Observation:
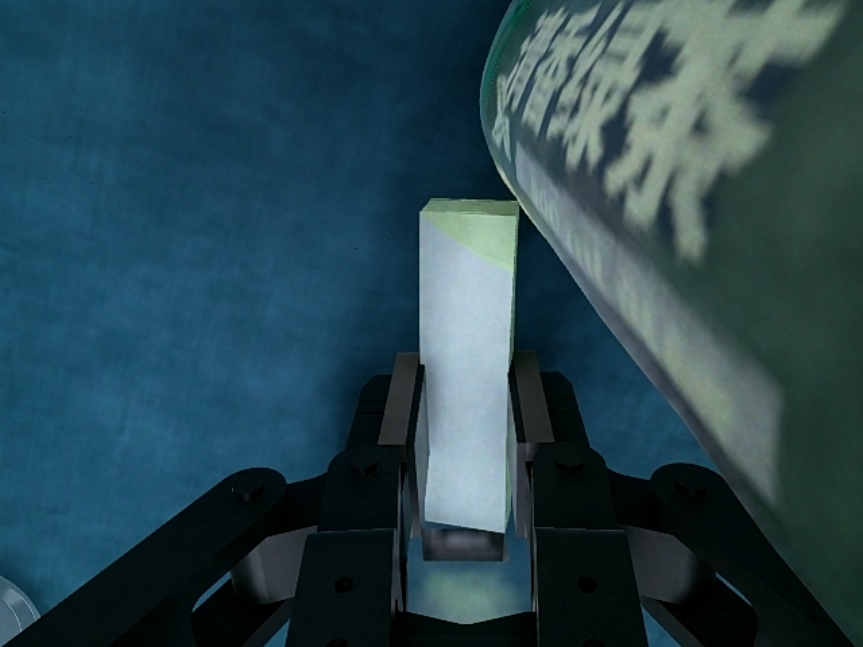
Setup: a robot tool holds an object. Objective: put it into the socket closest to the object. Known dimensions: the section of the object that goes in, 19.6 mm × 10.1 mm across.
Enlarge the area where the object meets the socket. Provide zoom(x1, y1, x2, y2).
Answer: zoom(270, 157, 760, 647)
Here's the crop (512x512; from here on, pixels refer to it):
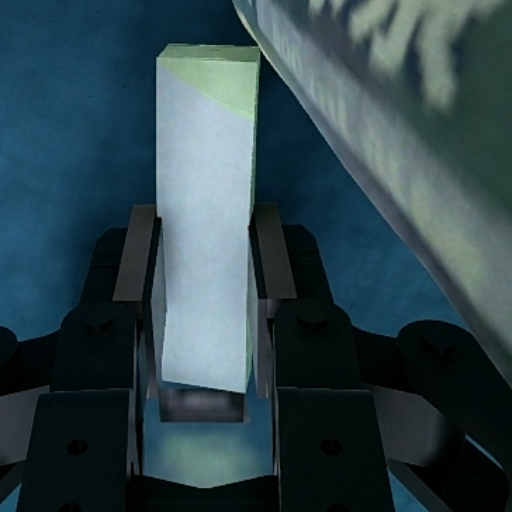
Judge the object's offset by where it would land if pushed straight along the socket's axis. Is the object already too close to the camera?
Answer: Yes
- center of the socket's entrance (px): [203, 405]
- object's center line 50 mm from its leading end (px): [209, 172]
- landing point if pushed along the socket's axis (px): [206, 419]
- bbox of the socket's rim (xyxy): [157, 388, 250, 422]
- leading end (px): [207, 375]
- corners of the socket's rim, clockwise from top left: [158, 388], [245, 388], [250, 422], [157, 422]
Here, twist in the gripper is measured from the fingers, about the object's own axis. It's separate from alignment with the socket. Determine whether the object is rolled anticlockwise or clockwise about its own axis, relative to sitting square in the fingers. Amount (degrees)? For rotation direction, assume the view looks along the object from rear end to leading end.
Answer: clockwise, 13 deg
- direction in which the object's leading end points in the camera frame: [0.01, 0.93, 0.36]
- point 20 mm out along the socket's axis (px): [203, 335]
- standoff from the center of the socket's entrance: 12.7 mm
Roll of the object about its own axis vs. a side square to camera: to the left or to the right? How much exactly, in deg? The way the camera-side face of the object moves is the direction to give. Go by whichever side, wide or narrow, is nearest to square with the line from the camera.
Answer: left, 13 deg
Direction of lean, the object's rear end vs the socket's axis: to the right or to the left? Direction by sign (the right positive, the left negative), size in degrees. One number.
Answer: 0
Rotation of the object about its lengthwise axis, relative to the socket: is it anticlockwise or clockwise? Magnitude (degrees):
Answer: clockwise, 15 deg
